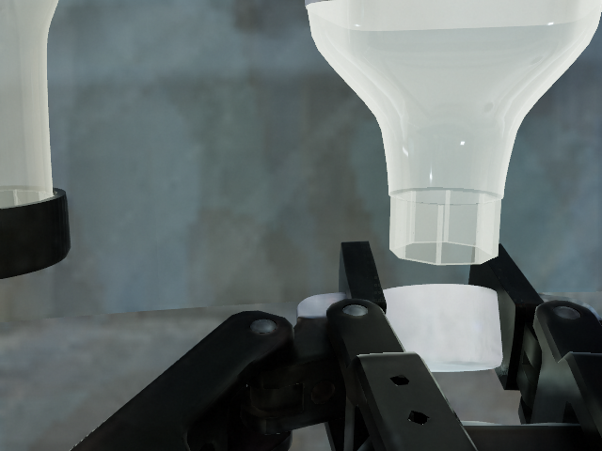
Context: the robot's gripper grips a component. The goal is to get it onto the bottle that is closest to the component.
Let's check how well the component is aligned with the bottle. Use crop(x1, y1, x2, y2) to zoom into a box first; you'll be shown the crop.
crop(300, 170, 540, 410)
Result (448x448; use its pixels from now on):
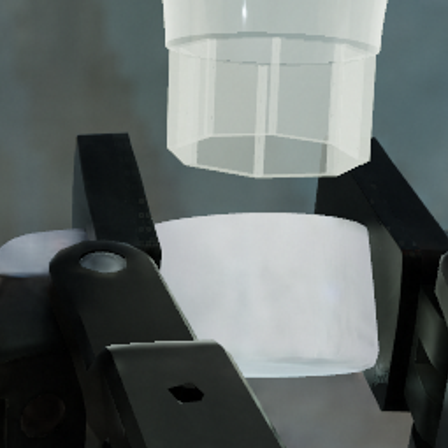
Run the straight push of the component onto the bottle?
No. Swing the component's rear end 6° left and 28° farther from the camera, pivoting on its leading end. Shift the component 1.9 mm right. Then guide it straight on.
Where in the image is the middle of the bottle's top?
[265, 153]
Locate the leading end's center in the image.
[247, 236]
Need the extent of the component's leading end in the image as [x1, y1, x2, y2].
[129, 212, 368, 256]
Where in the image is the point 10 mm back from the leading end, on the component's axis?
[251, 314]
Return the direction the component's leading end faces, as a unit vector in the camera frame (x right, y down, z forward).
[0.01, -0.96, 0.29]
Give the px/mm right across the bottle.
8.1
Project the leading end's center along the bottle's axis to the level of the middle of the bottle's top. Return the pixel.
[250, 152]
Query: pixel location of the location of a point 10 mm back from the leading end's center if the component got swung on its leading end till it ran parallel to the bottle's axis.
[243, 309]
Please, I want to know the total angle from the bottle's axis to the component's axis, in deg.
28
